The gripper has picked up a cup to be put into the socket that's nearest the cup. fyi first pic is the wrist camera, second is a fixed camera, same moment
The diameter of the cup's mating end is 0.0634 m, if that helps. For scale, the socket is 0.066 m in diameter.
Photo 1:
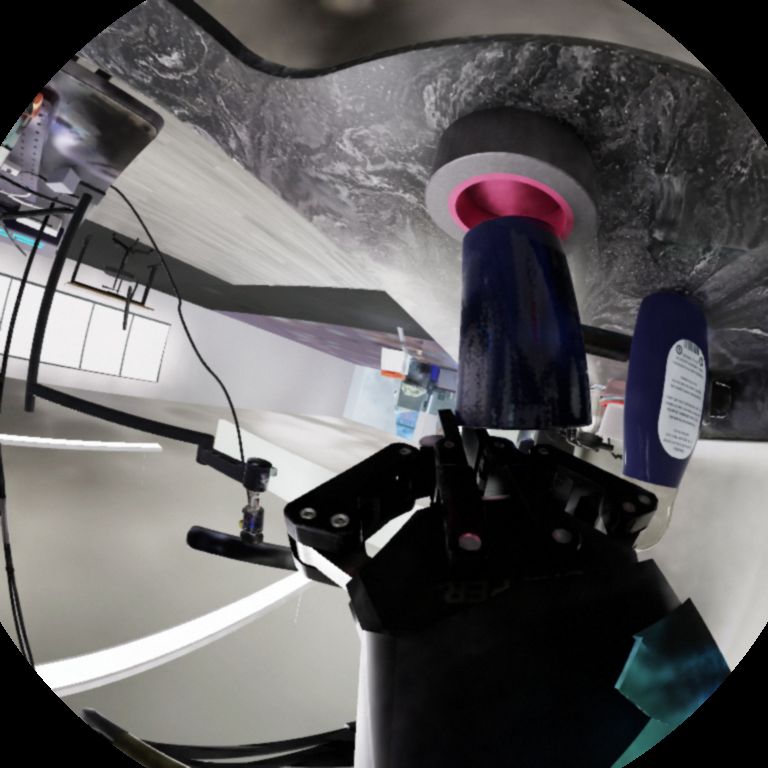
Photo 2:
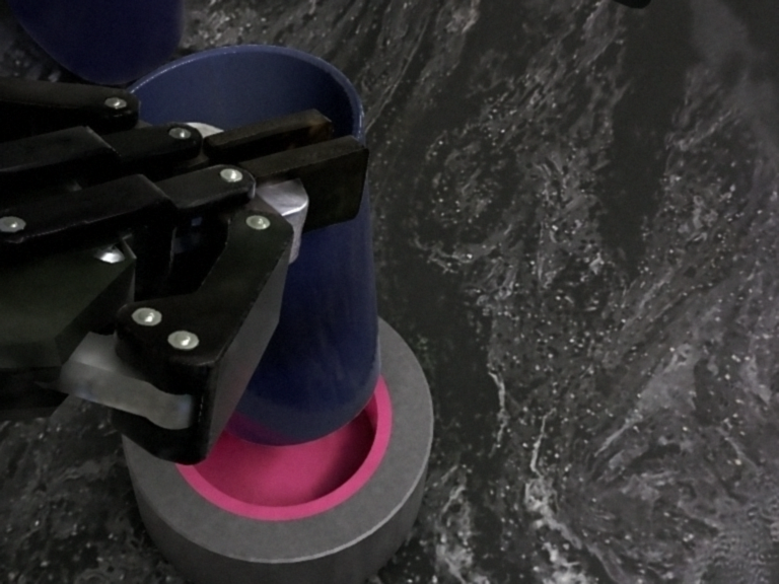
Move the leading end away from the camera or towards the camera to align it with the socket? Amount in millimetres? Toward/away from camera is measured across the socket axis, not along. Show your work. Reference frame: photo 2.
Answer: Photo 2: leading end at [291, 375], socket at [278, 414]
Photo 1: leading end at [511, 240], socket at [510, 217]
Let g be the gap along the axis, d the offset away from photo 2's camera, and s the offset to the right in photo 2
s ≈ 4.6 mm
In photo 2 it looks 12.8 mm out along the axis: 0.46 g + 0.89 d - 0.01 s = 12.8
In photo 1 it looks 14.0 mm out along the axis: 0.8 g + 0.47 d + 0.37 s = 14.0
Solving: g = 9.9 mm, d = 9.3 mm
Answer: Towards, 9.3 mm
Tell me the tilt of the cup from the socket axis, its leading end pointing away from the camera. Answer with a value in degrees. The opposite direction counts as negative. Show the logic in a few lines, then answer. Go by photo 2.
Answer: Leading end at [291, 375]
20 mm back along its center line: [280, 336]
If it were straight, that would be at [290, 344]
The difference has a component of 10.0 px away from the camera
At about 2.72 px/mm, that's 10.0 / 2.72 = 3.7 mm
Its tail end leans asin(3.7 / 20) = 11° that way, so its leading end points towards the camera
Answer: -11
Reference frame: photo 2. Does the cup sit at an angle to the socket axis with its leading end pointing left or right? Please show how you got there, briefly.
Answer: Leading end at [291, 375]
20 mm back along its center line: [280, 336]
If it were straight, that would be at [290, 344]
The difference has a component of 9.9 px left
At about 3.15 px/mm, that's 9.9 / 3.15 = 3.1 mm
Its tail end leans asin(3.1 / 20) = 9° that way, so its leading end points right
Answer: Right
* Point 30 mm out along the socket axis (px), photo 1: [504, 259]
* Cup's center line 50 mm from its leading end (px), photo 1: [520, 319]
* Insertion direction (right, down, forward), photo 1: [0.25, -0.97, 0.03]
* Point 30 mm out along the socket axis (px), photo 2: [276, 371]
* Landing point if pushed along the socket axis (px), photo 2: [291, 389]
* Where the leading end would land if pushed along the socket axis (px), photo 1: [512, 227]
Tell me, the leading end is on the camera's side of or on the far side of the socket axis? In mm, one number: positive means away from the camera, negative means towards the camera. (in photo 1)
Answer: 10.2
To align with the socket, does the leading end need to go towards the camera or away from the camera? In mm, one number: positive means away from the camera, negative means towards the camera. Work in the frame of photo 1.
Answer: -10.2
